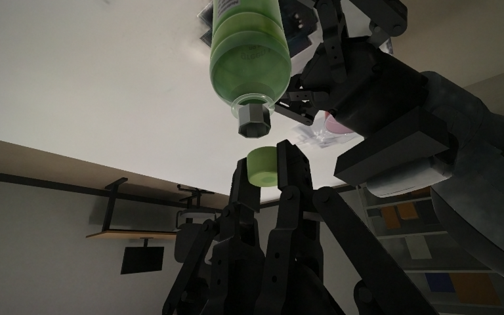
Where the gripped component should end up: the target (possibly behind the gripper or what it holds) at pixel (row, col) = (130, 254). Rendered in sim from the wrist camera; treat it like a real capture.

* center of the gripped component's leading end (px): [266, 157]
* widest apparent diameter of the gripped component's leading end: 40 px
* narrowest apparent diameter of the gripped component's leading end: 20 px
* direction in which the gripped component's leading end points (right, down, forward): [-0.04, -0.86, 0.50]
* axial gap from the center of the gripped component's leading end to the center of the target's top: 16.3 mm
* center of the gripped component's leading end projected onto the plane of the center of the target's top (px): [264, 137]
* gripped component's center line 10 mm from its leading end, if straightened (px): [267, 170]
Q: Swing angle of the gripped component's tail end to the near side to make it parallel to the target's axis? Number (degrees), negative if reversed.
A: -5.3
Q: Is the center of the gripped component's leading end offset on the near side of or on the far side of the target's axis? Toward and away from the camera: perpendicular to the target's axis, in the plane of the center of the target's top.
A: far side
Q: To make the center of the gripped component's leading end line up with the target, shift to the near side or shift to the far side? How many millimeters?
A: 11.6 mm to the near side
